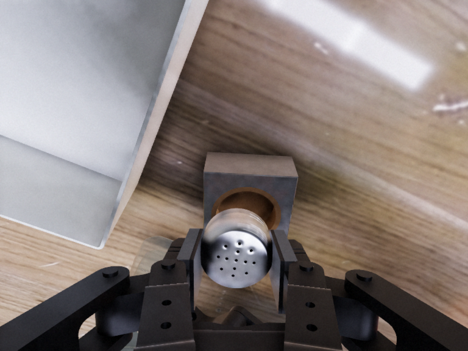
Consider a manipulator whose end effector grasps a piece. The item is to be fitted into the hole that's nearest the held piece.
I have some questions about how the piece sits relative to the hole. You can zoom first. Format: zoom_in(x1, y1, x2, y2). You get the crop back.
zoom_in(180, 160, 350, 330)
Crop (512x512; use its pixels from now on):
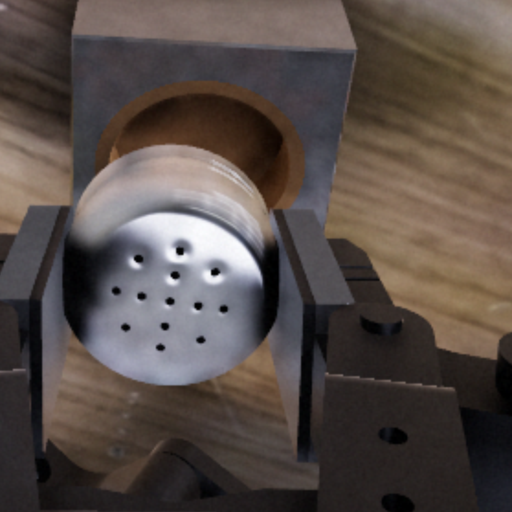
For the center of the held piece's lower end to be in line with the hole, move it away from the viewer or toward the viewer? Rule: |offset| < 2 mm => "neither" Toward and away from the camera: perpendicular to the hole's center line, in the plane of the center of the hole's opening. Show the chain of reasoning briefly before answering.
Leading end at (171, 237), hole at (199, 169)
Gap along the axis ≈ 26.8 mm
Pushed straight in, it lands at (172, 143)
Its miss has a component of 25.9 px toward the viewer
Scale that way ≈ 4.18 px/mm
Offset = 25.9 / 4.18 = 6.2 mm
Answer: Away
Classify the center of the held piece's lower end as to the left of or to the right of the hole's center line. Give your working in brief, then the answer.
Leading end at (171, 237), hole at (199, 169)
Gap along the axis ≈ 26.8 mm
Pushed straight in, it lands at (172, 143)
Its miss has a component of 26.6 px to the left
Scale that way ≈ 5.16 px/mm
Offset = 26.6 / 5.16 = 5.2 mm
Answer: Left
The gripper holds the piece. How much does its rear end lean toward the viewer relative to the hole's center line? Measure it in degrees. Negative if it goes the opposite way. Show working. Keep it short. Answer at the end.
If it were straight, the piece would be seen about 41° from end-on
It's seen about 26° from end-on
Its rear end leans 41 - 26 = 15° toward the viewer, so its leading end points away from the viewer
Answer: 15
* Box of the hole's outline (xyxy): [109, 93, 289, 238]
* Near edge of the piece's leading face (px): (170, 144)
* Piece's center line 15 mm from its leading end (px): (170, 282)
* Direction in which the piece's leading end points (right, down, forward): [0.02, -0.26, 0.97]
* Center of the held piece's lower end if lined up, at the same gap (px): (202, 265)
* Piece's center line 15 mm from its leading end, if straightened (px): (171, 303)
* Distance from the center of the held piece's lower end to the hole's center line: 8.1 mm
